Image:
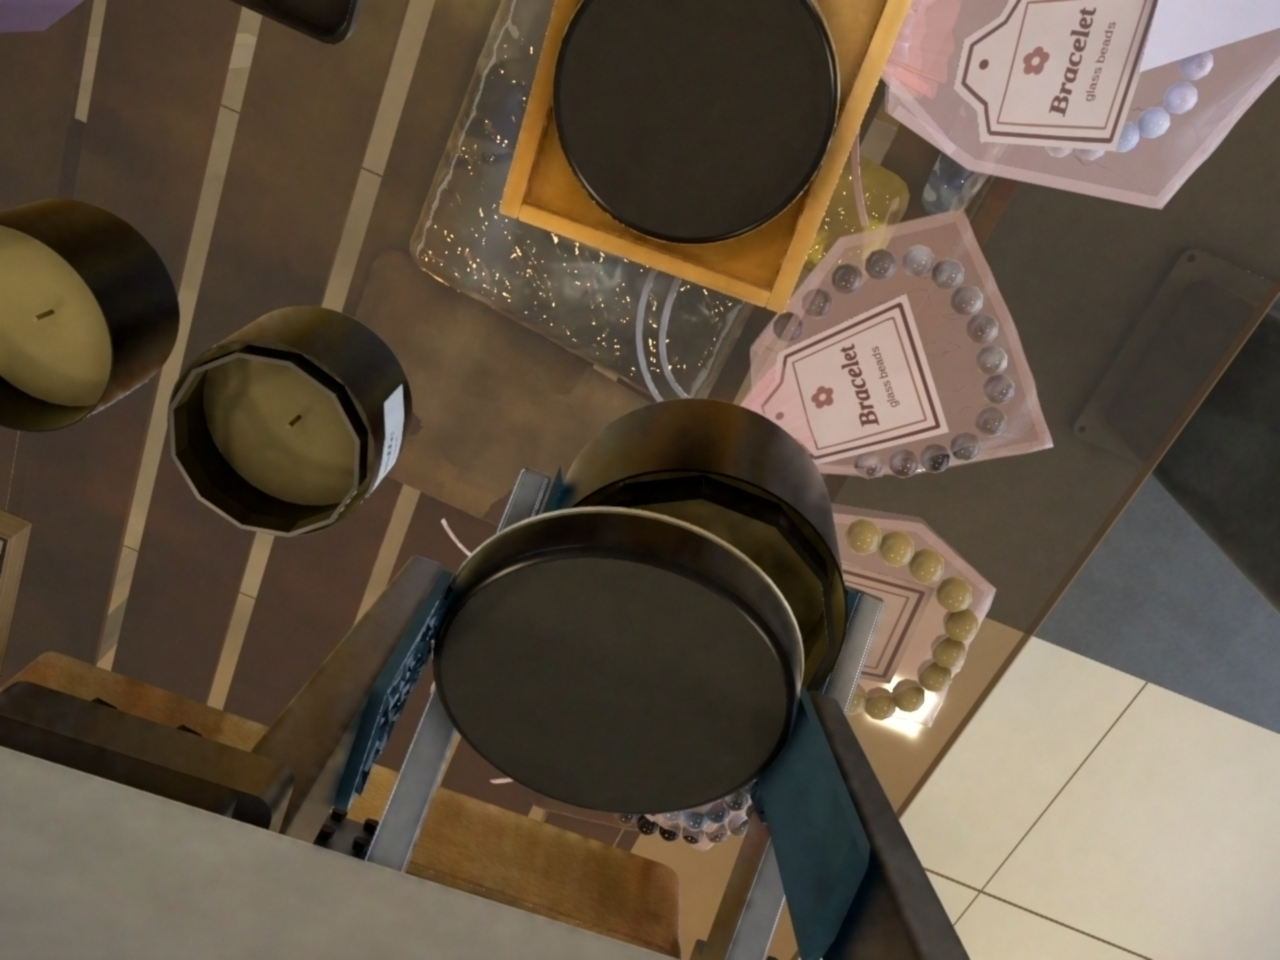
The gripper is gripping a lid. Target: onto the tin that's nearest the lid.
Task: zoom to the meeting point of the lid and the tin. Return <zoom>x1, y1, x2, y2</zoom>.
<zoom>150, 220, 890, 960</zoom>
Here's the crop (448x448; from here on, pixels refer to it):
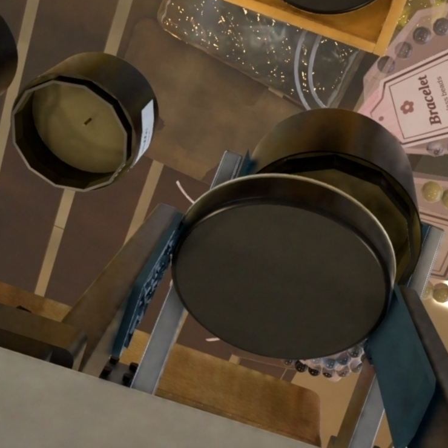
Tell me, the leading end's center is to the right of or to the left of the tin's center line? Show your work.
Leading end at (284, 263), tin at (322, 247)
Gap along the axis ≈ 12.0 mm
Pushed straight on, it lands at (288, 242)
Its miss has a component of 34.6 px left
Scale that way ≈ 3.1 px/mm
Offset = 34.6 / 3.1 = 11.2 mm
Final answer: left
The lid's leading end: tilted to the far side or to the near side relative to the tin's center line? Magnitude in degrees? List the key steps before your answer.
If it were straight, the lid would be seen about 35° from end-on
It's seen about 44° from end-on
Its rear end leans 44 - 35 = 9° to the far side, so its leading end points to the near side
Final answer: 9° to the near side
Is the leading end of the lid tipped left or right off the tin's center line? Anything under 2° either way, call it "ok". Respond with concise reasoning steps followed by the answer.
Leading end at (284, 263)
10 mm back along its center line: (279, 287)
If it were straight, that would be at (280, 283)
The difference has a component of 0.6 px left
At about 3.44 px/mm, that's 0.6 / 3.44 = 0.2 mm
Its rear end leans asin(0.2 / 10) = 1° that way, so its leading end points right
Final answer: ok
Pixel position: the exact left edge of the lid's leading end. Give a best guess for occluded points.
(176, 246)
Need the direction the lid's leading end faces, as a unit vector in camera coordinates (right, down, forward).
[0.13, -0.54, 0.83]
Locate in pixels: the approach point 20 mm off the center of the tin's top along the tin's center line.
(318, 285)
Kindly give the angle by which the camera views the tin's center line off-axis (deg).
33
